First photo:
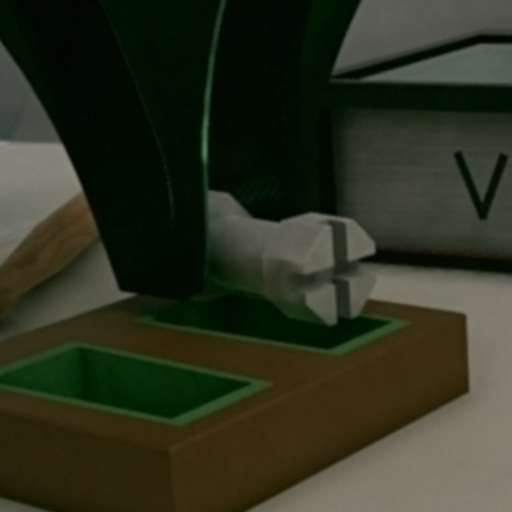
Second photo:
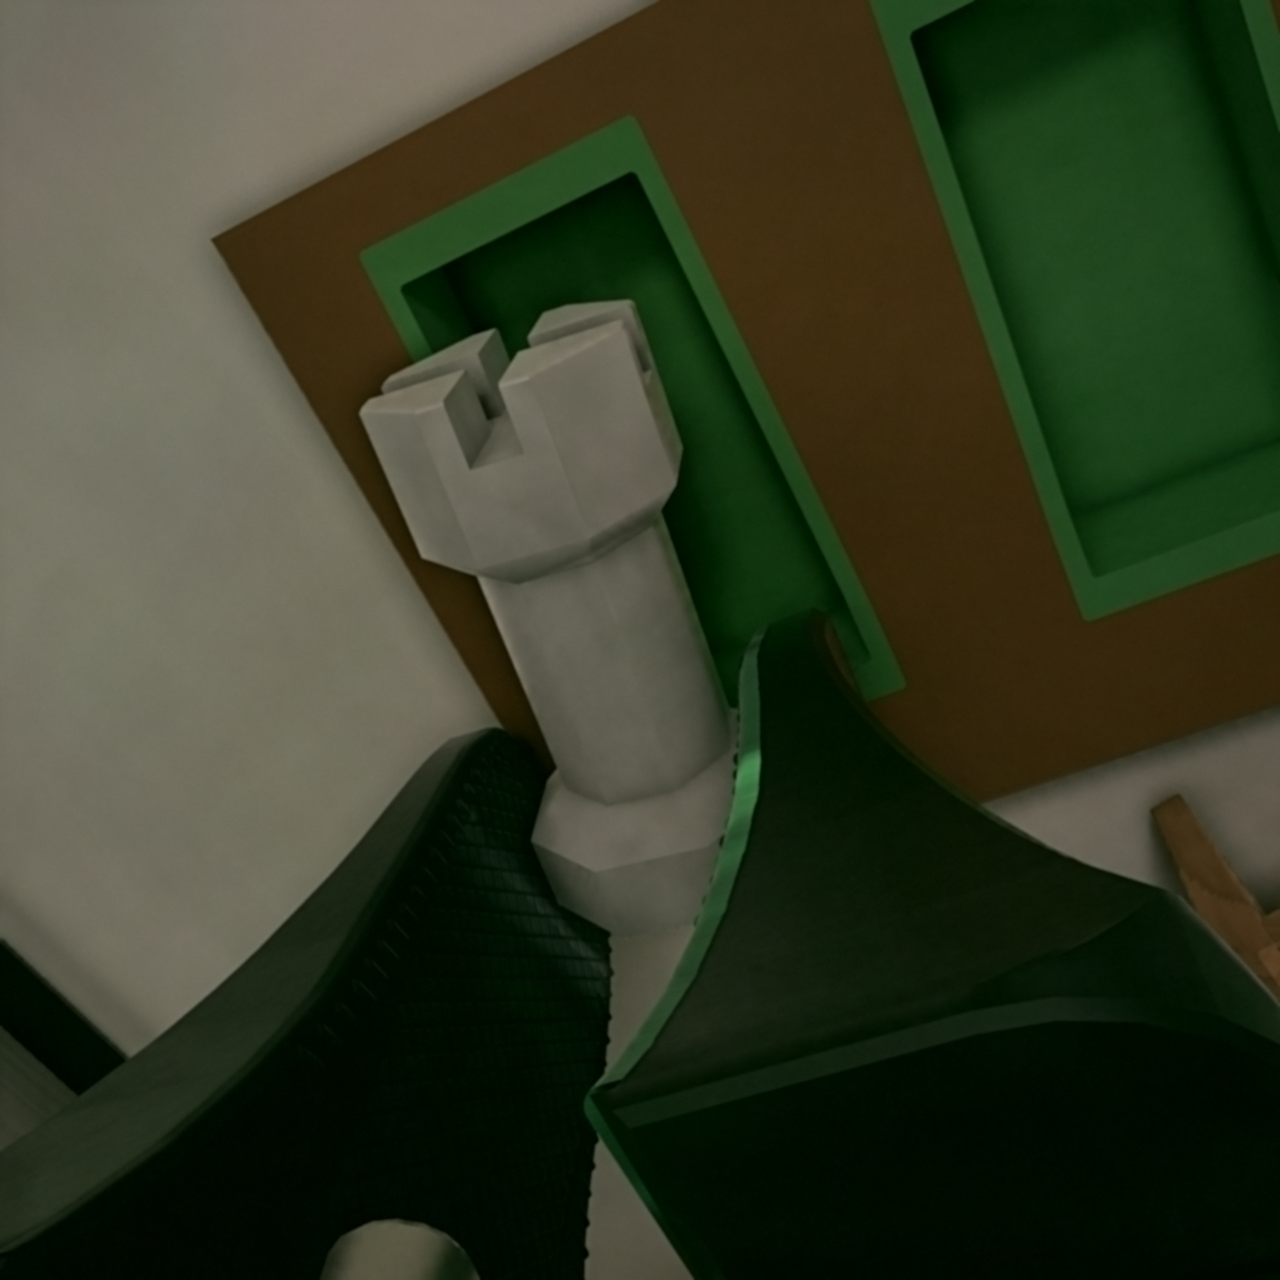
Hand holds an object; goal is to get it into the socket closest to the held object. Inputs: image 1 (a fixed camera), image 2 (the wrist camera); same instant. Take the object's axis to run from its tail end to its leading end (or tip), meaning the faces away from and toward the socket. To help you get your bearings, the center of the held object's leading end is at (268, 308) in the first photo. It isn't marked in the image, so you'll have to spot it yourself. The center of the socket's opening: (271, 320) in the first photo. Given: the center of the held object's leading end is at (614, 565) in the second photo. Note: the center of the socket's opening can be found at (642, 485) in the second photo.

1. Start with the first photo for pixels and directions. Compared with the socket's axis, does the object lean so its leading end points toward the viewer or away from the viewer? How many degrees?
0°
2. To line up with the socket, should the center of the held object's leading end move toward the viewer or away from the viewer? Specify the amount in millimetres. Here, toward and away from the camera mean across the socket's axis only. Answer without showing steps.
7.5 mm toward
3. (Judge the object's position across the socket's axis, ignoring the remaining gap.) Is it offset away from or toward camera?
Away
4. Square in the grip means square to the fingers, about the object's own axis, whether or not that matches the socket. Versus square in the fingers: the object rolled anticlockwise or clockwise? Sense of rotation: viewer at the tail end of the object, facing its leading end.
Clockwise
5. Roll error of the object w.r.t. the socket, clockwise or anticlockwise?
Clockwise
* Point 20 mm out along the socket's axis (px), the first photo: (265, 225)
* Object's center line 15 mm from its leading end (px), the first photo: (263, 238)
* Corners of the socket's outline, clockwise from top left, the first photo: (150, 320), (225, 293), (396, 320), (325, 351)
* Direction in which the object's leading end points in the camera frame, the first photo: [0.04, 0.97, 0.25]
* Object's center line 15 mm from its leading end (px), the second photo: (594, 644)
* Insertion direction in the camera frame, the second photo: [0.09, -0.45, 0.89]
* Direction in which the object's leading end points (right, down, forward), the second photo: [0.09, -0.45, 0.89]
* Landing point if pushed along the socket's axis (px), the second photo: (615, 563)
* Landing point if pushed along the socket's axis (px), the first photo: (268, 310)
